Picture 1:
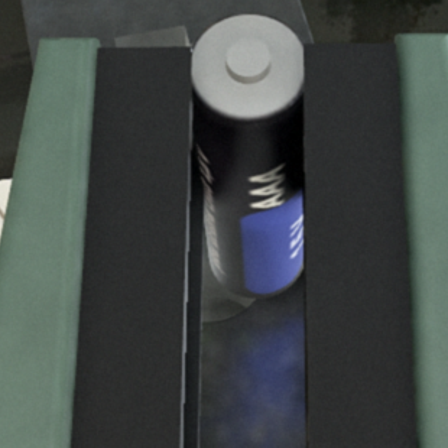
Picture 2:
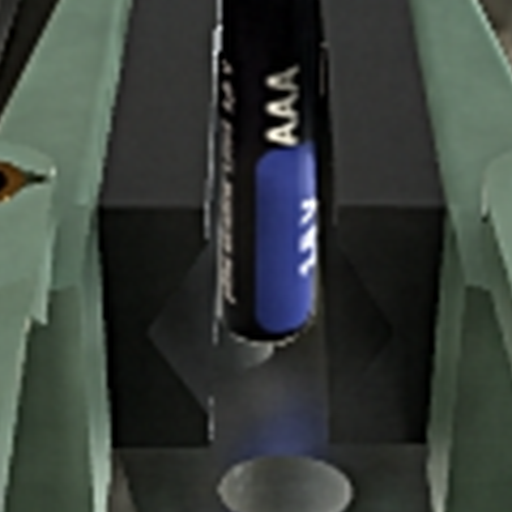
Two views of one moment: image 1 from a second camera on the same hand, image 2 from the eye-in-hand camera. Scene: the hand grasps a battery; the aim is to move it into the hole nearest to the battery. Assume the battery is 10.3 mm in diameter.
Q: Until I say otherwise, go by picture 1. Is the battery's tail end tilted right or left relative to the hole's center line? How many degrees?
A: 1° left
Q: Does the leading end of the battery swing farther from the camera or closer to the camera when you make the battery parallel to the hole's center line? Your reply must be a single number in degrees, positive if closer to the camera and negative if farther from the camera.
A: 10
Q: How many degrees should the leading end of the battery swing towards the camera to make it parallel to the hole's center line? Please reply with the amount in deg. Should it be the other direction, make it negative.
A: 10
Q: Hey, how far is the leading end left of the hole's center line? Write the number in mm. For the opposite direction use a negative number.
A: -5.3
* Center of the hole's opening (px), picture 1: (208, 270)
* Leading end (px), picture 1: (257, 255)
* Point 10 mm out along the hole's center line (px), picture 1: (206, 221)
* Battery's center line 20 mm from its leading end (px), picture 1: (254, 180)
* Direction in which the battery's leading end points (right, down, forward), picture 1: [-0.06, 0.49, 0.87]
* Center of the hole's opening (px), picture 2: (217, 345)
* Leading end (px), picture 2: (266, 321)
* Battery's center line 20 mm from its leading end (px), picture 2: (268, 163)
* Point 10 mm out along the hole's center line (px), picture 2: (219, 262)
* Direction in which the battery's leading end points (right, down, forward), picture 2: [-0.04, 0.83, 0.56]
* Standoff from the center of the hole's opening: 3.0 mm
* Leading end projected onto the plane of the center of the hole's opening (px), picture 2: (265, 346)
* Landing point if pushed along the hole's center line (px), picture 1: (257, 269)
